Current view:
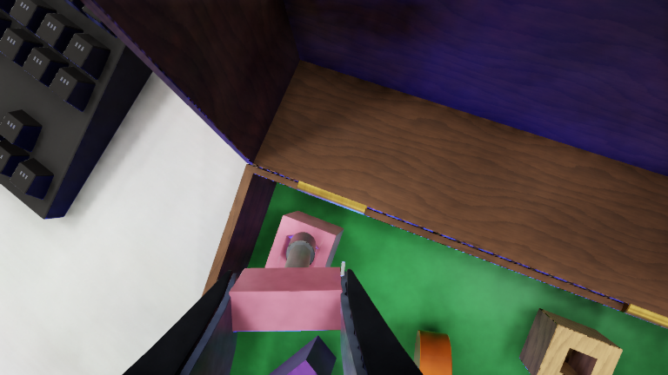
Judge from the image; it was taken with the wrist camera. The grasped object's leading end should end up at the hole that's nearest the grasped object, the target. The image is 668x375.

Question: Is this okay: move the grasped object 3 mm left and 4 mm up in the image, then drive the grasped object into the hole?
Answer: No. That move goes the wrong way. Tilt the grasped object's back end 10 deg left and 7 deg up in the image, pivoting on its leading end. Shift the grasped object 3 mm left and 4 mm down in the image. Then guide it straight in.
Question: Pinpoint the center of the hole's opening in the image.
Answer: (299, 252)
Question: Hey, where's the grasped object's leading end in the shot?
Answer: (302, 244)
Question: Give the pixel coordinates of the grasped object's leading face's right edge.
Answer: (316, 244)
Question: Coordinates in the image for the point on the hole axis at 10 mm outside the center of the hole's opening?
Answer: (293, 256)
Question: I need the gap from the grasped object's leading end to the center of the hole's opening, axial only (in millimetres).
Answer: 6
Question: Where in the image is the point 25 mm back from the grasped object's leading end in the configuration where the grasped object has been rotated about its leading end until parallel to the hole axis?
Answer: (285, 256)
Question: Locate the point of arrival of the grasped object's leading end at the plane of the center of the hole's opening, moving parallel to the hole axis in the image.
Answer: (306, 242)
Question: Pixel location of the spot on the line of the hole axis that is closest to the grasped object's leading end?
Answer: (296, 254)
